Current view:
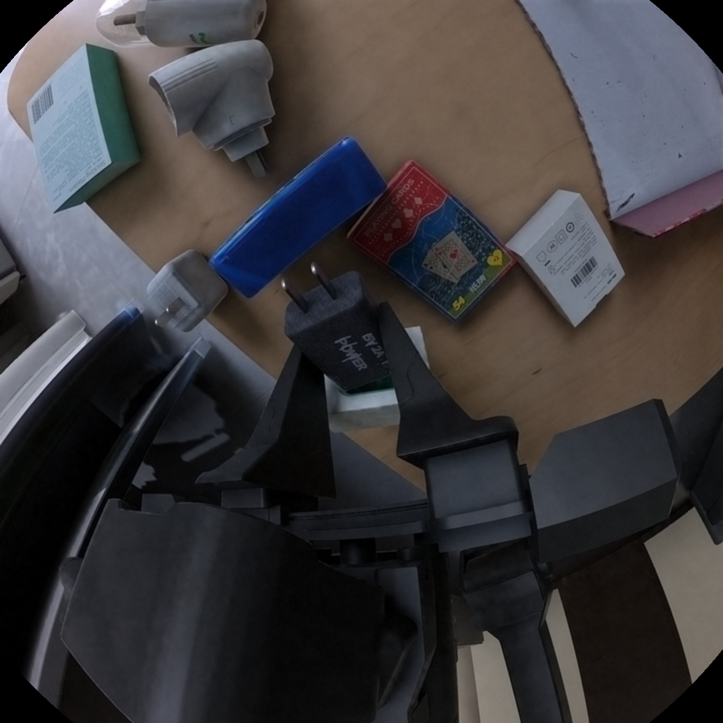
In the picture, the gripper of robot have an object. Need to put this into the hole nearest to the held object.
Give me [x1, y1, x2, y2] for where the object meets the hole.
[280, 250, 460, 430]
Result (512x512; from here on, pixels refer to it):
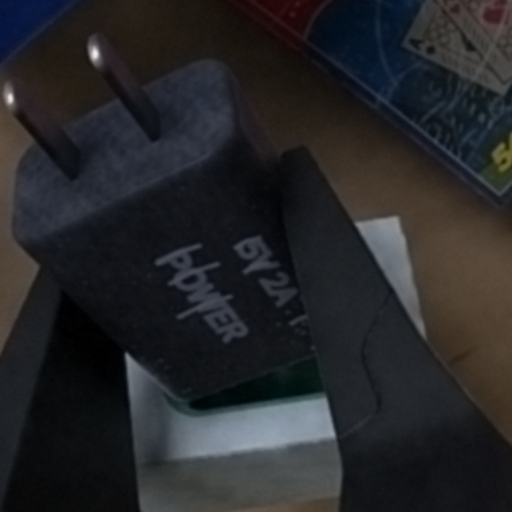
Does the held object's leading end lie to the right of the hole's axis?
no
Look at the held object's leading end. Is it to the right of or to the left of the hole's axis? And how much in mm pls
left, 2 mm
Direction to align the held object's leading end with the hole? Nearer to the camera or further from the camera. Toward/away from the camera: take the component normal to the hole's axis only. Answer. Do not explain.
further
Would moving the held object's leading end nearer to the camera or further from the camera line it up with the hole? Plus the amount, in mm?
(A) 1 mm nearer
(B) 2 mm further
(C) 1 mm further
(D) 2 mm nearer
C
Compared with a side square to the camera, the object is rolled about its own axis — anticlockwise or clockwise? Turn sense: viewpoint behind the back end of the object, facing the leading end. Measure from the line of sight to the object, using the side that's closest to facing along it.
clockwise
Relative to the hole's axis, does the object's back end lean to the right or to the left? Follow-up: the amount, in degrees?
left, 14 degrees
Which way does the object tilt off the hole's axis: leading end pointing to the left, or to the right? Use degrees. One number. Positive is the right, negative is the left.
+14
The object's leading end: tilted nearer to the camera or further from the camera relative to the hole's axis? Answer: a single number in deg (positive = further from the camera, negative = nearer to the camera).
-14
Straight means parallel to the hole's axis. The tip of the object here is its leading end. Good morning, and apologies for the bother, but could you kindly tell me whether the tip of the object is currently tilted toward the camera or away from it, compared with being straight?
Toward
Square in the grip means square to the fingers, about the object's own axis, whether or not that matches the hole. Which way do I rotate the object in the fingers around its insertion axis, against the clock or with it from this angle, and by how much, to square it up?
With the clock, 5°
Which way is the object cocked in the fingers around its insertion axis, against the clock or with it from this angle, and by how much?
Against the clock, 5°
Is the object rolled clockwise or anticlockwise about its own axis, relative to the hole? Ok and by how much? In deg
anticlockwise, 4 degrees
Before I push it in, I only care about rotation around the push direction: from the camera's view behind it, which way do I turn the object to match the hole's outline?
Clockwise
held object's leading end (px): (256, 325)
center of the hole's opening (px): (270, 337)
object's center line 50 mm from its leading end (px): (97, 123)
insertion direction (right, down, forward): [0.16, 0.43, 0.89]
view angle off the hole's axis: 26 degrees
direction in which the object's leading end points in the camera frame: [0.44, 0.54, 0.72]
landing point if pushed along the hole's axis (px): (262, 343)
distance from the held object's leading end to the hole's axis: 2 mm
